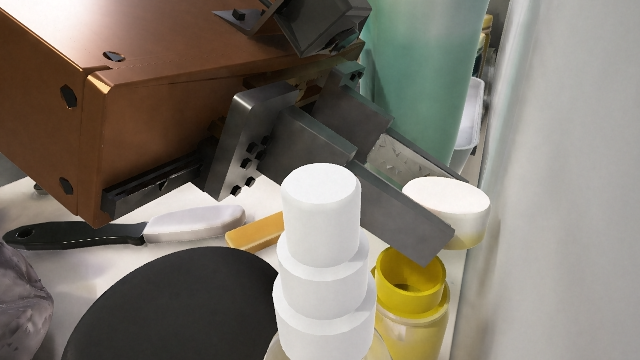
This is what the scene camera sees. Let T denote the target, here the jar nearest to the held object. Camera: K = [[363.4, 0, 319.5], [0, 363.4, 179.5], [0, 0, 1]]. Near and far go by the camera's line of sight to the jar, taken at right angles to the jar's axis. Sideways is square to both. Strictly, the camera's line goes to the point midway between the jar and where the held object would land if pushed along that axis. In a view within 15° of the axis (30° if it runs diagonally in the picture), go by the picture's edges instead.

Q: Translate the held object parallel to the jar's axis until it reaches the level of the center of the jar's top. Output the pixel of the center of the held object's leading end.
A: (434, 251)

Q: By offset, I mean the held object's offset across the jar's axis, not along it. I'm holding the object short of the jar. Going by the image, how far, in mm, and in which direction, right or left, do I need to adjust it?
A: 7.6 mm, left

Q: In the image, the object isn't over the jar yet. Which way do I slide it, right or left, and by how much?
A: Left, 7.6 mm

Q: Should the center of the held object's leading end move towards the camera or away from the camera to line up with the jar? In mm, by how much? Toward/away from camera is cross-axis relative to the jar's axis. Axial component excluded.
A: towards, 11.2 mm

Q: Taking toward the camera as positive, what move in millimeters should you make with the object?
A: 11.2 mm

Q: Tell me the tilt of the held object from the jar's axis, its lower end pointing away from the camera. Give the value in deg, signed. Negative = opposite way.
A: -10

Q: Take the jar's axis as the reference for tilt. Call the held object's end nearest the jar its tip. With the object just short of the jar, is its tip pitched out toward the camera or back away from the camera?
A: Out toward the camera

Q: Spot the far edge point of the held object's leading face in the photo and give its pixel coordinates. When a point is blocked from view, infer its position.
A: (441, 207)

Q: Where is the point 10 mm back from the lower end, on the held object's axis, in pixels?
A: (444, 203)

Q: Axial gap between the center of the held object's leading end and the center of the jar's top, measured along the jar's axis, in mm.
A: 13.2 mm

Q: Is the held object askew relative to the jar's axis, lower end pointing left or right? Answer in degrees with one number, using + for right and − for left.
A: -1

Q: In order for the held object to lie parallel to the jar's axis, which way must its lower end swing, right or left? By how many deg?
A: right, 1 degree

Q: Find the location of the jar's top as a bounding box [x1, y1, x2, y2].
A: [375, 243, 446, 295]

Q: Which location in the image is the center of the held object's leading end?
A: (439, 226)

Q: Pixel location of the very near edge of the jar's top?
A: (404, 294)

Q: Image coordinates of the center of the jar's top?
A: (410, 267)
